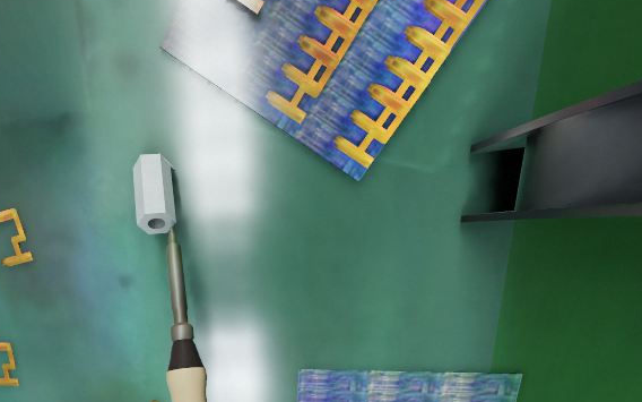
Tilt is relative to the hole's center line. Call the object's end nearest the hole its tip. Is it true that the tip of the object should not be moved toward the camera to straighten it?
Yes

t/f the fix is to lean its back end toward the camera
true

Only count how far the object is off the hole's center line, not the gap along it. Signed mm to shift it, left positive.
7.7 mm
